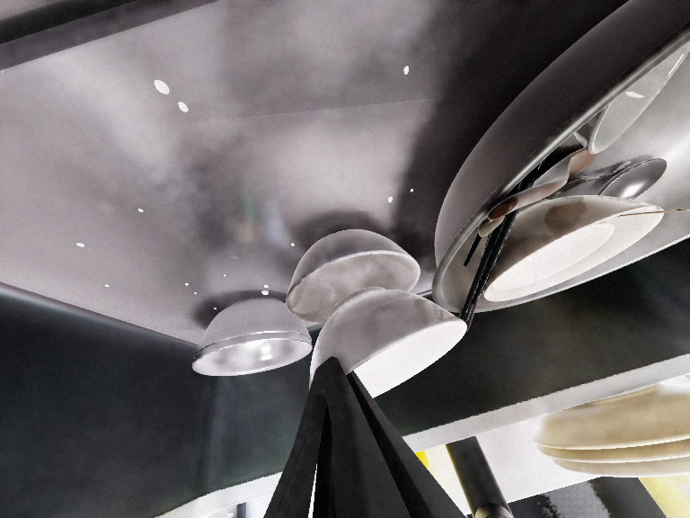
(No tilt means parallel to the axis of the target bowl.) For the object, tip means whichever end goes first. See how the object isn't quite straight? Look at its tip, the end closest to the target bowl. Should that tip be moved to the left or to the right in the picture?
Right
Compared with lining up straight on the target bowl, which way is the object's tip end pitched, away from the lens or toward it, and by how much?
Away from the lens, 5°
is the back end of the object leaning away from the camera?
no
